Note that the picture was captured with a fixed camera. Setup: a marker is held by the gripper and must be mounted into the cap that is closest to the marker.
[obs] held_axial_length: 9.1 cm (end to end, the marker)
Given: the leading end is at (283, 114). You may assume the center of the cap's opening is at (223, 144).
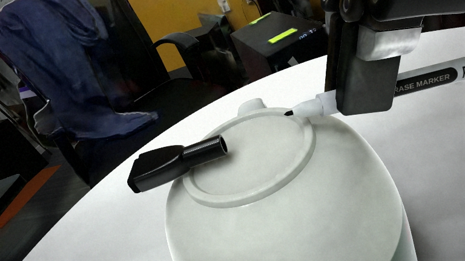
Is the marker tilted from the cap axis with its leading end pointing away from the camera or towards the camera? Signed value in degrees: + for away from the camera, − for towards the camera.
-12
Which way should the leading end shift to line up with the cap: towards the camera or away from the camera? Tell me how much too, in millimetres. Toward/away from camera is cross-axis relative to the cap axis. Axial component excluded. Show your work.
Leading end at (283, 114), cap at (223, 144)
Gap along the axis ≈ 29.7 mm
Pushed straight in, it lands at (220, 137)
Its miss has a component of 0.3 px towards the camera
Scale that way ≈ 0.55 px/mm
Offset = 0.3 / 0.55 = 0.5 mm
Answer: away, 0.5 mm
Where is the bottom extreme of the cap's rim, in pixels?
(226, 152)
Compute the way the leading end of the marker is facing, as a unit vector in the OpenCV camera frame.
[-0.97, 0.25, 0.00]
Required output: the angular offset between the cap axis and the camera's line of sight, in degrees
76 degrees
